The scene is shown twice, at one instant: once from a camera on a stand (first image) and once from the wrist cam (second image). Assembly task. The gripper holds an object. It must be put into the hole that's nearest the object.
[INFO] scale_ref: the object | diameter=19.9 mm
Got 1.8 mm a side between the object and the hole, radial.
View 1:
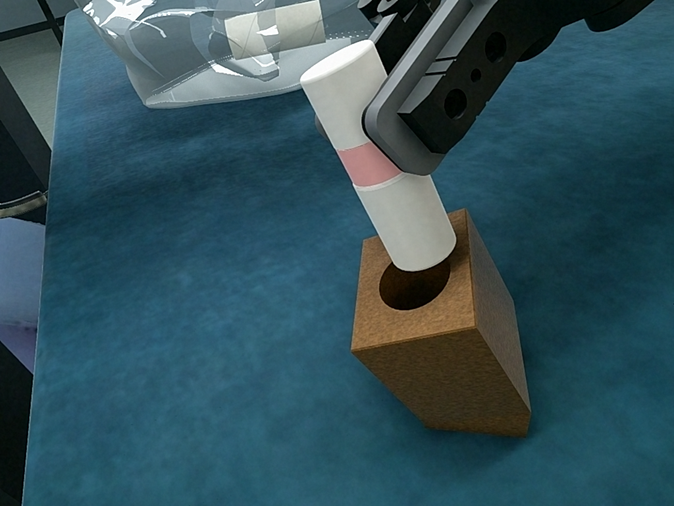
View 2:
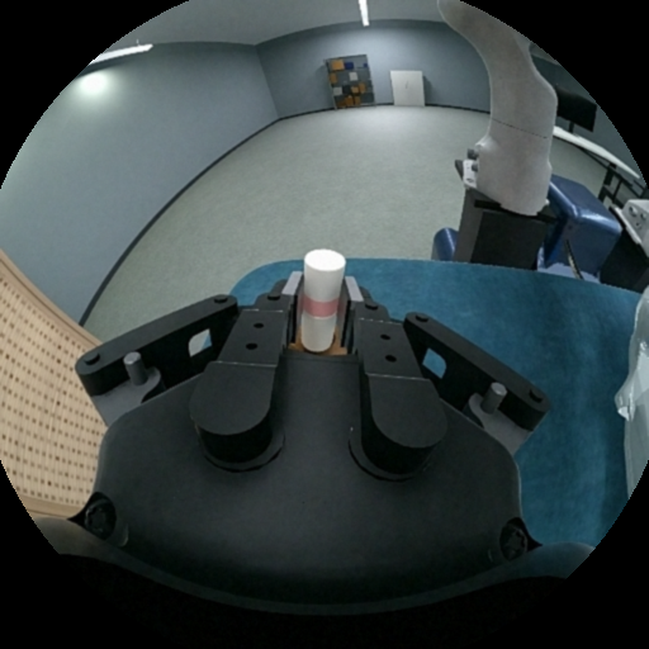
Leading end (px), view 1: (424, 250)
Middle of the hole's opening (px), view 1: (413, 277)
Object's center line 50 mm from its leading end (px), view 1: (352, 97)
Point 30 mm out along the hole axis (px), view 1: (366, 212)
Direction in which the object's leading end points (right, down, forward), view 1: [0.45, 0.76, 0.48]
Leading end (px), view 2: (316, 339)
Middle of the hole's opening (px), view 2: (318, 337)
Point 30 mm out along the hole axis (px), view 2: (316, 299)
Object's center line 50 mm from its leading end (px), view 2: (323, 275)
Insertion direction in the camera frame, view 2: [0.02, 0.80, 0.60]
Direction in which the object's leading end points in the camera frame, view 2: [-0.09, 0.68, 0.72]
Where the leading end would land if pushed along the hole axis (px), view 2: (317, 345)
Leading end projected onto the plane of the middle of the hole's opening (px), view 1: (430, 259)
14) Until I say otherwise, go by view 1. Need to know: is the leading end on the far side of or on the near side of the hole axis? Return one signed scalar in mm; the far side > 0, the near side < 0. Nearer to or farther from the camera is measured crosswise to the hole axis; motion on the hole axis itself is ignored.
2.3
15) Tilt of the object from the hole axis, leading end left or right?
Left
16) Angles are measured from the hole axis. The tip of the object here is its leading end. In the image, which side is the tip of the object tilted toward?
Left
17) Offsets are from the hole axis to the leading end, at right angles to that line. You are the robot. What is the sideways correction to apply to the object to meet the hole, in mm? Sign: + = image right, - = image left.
-7.3 mm
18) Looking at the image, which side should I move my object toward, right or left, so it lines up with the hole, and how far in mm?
Left, 7.3 mm
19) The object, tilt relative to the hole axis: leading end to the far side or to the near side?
Near side
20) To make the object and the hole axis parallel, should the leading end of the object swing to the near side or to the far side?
Far side
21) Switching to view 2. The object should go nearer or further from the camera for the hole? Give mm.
Further, 7.6 mm.
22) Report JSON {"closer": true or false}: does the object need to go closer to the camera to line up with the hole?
{"closer": false}
